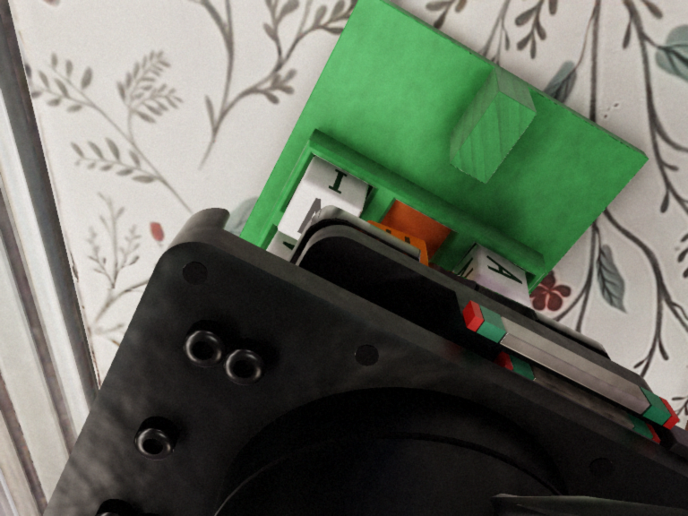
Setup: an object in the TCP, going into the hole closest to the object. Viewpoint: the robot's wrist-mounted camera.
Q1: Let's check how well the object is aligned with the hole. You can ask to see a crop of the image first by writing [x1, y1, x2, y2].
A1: [250, 110, 500, 360]
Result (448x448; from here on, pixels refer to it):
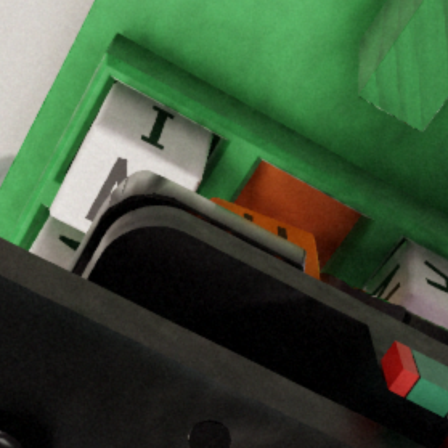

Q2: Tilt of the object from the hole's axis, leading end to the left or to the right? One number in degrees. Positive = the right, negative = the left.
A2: -5.0

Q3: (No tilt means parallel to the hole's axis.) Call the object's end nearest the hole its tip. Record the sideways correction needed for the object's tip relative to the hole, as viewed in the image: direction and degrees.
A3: Right, 5.0°

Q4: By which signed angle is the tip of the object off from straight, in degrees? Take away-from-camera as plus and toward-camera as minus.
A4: +6.0°

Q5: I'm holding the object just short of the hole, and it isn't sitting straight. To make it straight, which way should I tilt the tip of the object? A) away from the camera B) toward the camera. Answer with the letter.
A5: B

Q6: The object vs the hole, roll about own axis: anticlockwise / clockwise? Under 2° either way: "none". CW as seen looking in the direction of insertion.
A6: anticlockwise

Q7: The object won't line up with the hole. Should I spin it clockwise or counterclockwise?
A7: Spin it 6.7° clockwise.

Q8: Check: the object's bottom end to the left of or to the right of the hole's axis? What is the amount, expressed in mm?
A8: left, 6.7 mm

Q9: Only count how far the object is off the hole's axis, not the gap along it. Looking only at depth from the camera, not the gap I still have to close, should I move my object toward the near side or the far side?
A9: Toward the near side.

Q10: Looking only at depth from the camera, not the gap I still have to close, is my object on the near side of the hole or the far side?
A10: It's on the far side.

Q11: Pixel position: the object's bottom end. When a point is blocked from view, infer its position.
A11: (241, 261)

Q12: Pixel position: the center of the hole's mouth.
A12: (283, 238)

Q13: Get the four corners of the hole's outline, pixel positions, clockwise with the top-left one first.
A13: (259, 158), (373, 220), (304, 312), (196, 255)

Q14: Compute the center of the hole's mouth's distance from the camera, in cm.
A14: 20.8 cm

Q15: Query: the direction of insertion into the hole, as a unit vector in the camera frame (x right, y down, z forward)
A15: [0.15, -0.51, 0.84]

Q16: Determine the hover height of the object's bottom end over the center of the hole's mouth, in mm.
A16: 7.9 mm

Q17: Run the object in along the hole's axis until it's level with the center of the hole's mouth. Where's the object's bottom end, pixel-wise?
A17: (245, 239)
